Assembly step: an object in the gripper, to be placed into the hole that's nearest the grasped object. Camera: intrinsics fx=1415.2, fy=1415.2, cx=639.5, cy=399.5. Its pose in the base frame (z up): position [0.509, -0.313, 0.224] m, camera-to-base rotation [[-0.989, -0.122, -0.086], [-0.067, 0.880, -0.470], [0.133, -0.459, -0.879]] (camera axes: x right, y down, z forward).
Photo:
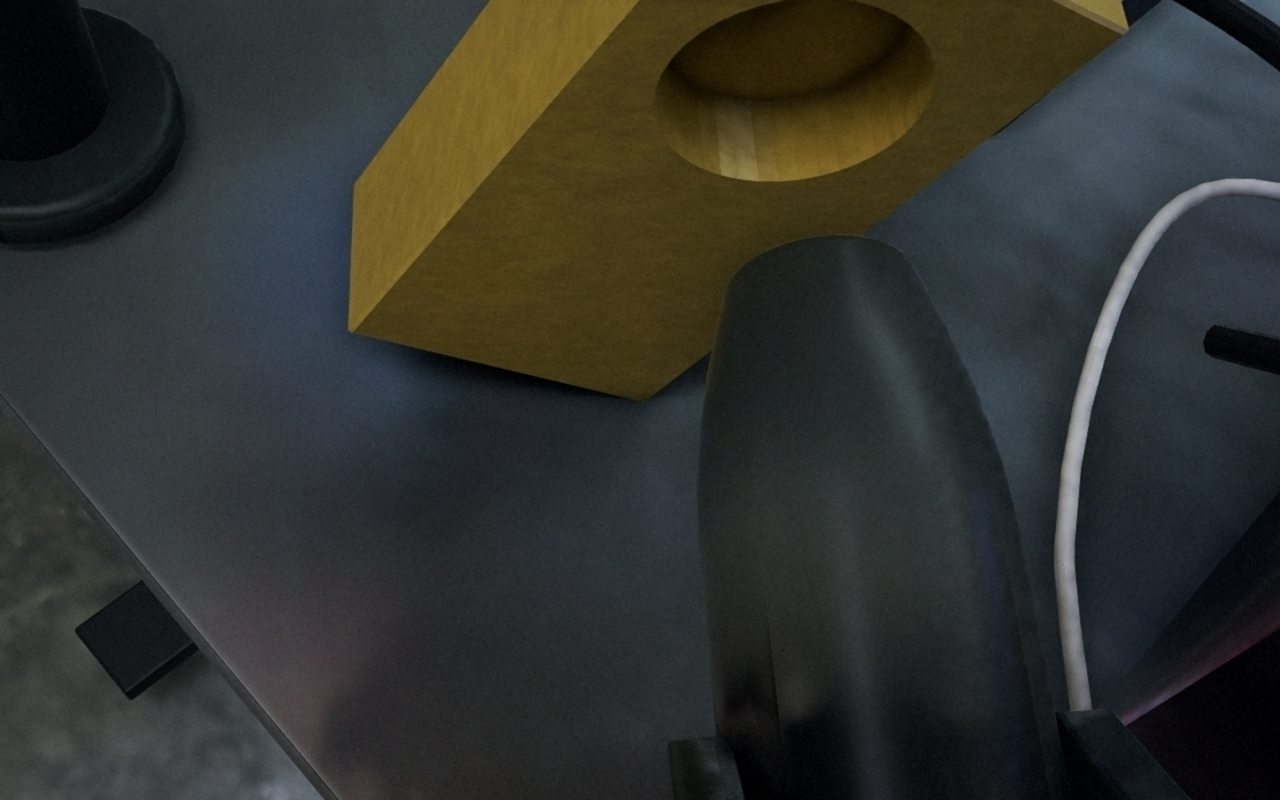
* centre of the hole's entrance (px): (793, 97)
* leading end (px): (817, 275)
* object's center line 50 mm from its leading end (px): (870, 644)
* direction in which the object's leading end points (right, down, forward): [-0.08, -0.91, 0.40]
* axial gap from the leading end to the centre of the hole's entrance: 0.0151 m
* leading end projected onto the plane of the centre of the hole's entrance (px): (804, 183)
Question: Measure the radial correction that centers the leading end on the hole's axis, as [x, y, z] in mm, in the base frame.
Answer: [5.7, 0.7, 17.9]
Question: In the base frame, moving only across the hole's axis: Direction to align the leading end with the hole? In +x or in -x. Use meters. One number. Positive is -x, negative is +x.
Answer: -0.0057
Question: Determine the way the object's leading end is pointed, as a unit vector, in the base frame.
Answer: [0.16, -0.99, 0.06]
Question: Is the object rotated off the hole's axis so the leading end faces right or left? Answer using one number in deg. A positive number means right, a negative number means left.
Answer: 0
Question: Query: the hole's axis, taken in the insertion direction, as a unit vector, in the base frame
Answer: [0.13, -0.99, 0.00]
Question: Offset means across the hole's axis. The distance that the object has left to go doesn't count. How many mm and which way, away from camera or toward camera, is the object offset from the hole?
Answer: 18.8 mm away from the camera.
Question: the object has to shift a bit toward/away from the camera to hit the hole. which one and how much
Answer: toward, 18.8 mm
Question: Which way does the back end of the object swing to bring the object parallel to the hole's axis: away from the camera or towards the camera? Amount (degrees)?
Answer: towards, 4 deg
